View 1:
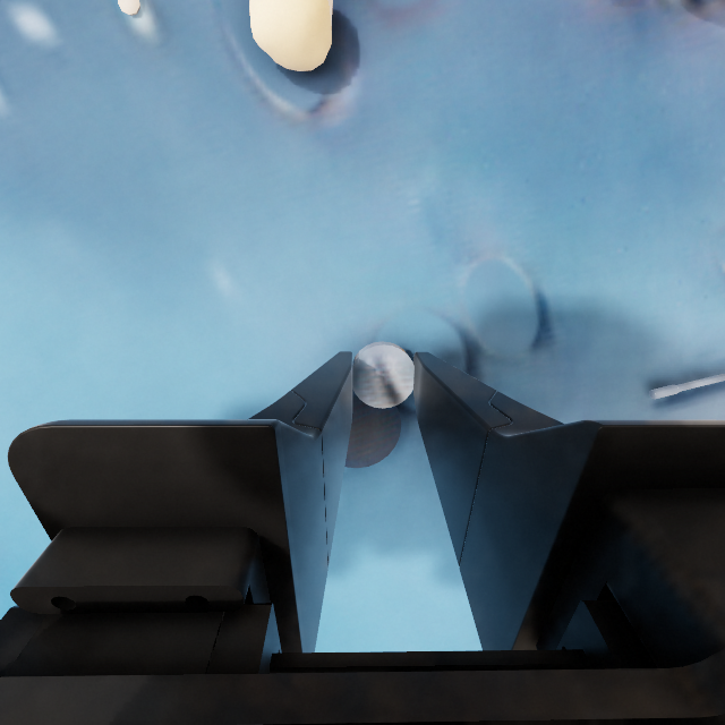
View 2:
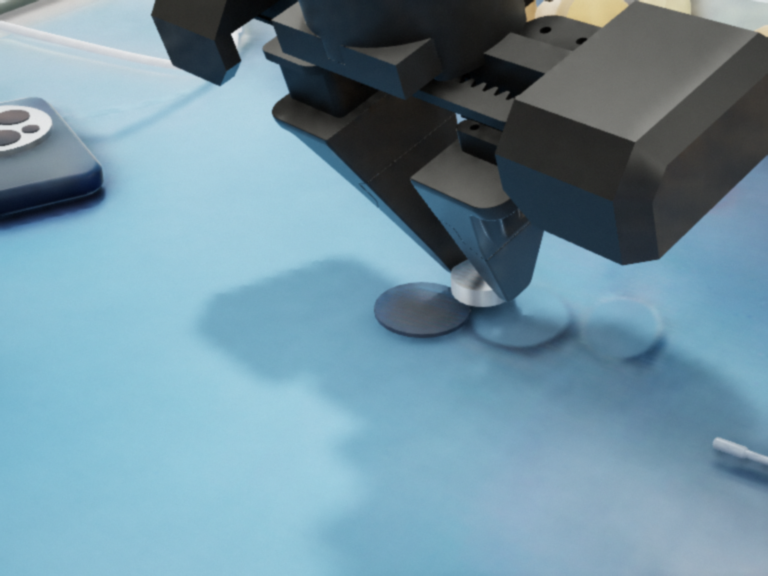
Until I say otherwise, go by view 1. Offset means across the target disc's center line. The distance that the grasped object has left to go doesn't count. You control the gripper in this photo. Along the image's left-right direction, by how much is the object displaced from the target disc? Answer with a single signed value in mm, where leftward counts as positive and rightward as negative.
-11 mm
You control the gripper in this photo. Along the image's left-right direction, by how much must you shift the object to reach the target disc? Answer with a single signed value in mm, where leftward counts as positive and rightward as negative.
+11 mm
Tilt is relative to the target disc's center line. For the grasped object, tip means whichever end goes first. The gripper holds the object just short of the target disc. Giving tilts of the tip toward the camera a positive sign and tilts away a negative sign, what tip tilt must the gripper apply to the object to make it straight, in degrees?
-3°
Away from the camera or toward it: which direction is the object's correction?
Away from the camera.
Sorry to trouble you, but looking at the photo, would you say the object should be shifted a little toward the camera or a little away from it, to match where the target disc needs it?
away
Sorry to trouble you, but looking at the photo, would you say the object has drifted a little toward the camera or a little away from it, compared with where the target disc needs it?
toward
